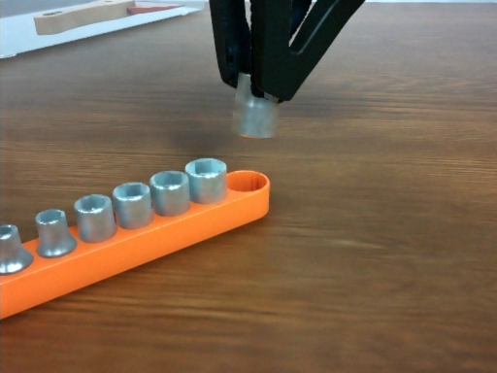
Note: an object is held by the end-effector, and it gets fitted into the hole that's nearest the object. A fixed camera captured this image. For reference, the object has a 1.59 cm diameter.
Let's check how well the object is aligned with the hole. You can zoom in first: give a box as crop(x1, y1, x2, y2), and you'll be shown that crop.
crop(170, 80, 330, 240)
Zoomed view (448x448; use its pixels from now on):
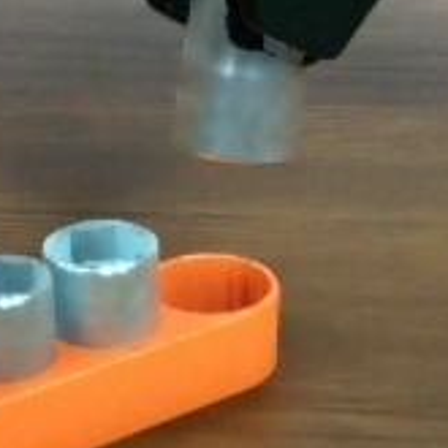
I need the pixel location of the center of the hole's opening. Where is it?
(210, 283)
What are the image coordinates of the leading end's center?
(233, 151)
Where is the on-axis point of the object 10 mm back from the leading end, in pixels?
(244, 73)
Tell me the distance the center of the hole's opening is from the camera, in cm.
18.3 cm
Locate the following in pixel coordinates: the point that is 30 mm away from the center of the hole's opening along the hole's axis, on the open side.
(207, 64)
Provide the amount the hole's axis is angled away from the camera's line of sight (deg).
62
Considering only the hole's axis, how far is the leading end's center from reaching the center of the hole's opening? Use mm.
17.9 mm
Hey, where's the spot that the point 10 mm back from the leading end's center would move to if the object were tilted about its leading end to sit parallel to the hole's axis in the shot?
(232, 76)
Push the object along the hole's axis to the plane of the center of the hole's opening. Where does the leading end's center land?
(233, 277)
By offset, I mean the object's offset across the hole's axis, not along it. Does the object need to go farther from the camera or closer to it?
Closer to the camera, by 1.7 mm.
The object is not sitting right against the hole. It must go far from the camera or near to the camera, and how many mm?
Near to the camera, by 1.7 mm.
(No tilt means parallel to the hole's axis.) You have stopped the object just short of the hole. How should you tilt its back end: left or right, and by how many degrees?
Left, 8°
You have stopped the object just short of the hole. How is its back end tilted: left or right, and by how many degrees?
Right, 8°
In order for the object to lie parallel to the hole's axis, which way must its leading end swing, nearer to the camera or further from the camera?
Further
